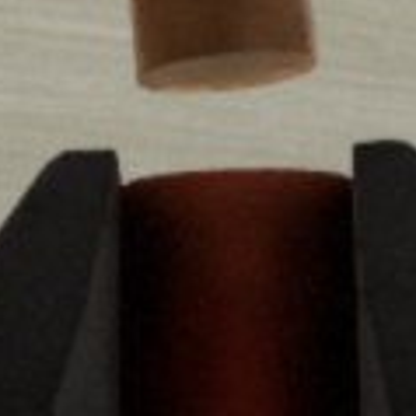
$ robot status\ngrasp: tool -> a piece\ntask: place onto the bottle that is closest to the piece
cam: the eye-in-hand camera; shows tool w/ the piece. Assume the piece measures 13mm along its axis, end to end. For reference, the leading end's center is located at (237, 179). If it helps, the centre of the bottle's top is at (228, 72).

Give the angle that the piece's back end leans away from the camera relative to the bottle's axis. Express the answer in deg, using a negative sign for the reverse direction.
3
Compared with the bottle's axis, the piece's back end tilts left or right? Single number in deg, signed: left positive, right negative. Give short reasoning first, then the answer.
Leading end at (237, 179)
10 mm back along its center line: (240, 389)
If it were straight, that would be at (258, 387)
The difference has a component of 17.7 px left
At about 20.77 px/mm, that's 17.7 / 20.77 = 0.9 mm
Its back end leans asin(0.9 / 10) = 5° that way, so its leading end points right
=> 5
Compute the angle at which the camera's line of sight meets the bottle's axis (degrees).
78°
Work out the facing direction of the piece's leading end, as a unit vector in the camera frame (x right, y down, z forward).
[-0.03, -0.95, 0.30]
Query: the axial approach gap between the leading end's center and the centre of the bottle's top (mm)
5.4 mm
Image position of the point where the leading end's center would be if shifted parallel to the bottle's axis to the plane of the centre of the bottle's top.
(226, 71)
